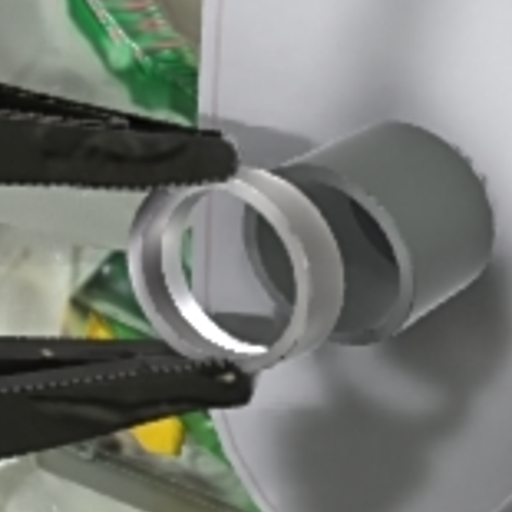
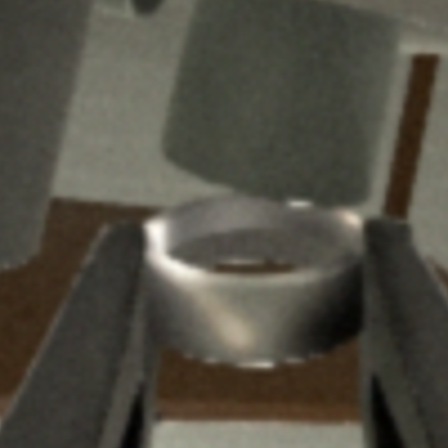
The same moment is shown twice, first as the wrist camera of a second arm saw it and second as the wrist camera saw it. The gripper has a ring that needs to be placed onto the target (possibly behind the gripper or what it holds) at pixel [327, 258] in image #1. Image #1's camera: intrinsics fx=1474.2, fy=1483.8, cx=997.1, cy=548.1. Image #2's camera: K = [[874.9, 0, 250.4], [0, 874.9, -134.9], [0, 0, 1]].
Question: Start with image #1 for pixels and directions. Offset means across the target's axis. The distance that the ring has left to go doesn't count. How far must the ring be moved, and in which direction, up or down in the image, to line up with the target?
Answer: 3.5 mm down
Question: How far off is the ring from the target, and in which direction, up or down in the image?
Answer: 3.5 mm up
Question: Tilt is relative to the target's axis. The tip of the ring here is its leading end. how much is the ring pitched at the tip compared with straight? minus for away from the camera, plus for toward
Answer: -9°
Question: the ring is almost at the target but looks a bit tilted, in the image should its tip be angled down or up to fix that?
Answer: its tip should be angled up.
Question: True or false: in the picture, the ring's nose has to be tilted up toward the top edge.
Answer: True
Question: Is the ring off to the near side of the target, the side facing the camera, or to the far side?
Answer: far
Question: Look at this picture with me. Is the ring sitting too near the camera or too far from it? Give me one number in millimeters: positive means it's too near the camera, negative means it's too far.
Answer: -6.5 mm
